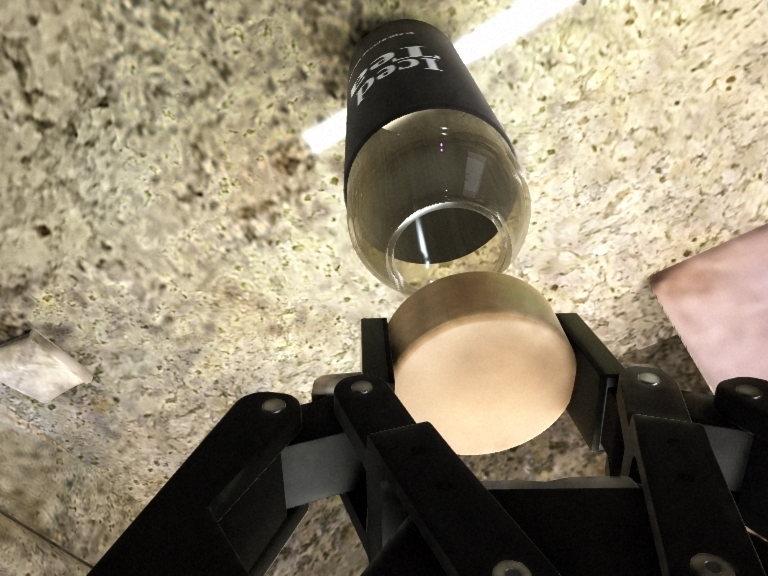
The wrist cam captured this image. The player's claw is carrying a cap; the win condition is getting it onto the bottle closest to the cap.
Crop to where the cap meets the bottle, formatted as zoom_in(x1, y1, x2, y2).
zoom_in(260, 130, 600, 470)
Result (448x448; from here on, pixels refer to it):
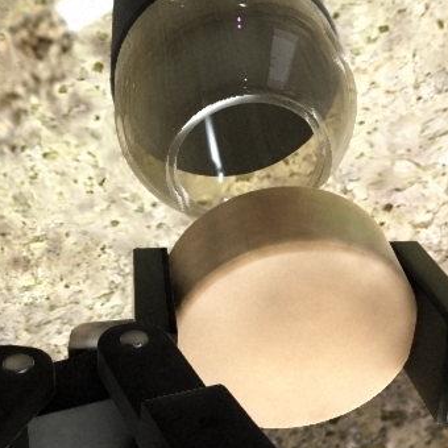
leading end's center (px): (275,278)
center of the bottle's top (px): (248,169)
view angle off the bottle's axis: 33°
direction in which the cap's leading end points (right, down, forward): [-0.05, -0.55, 0.84]
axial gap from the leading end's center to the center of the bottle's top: 31.8 mm
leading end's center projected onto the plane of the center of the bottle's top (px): (255,197)
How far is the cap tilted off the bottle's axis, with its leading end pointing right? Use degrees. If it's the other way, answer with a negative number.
-1
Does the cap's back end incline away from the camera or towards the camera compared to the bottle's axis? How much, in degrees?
towards, 1°
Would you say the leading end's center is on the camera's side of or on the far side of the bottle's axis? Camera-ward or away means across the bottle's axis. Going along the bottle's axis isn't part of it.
far side
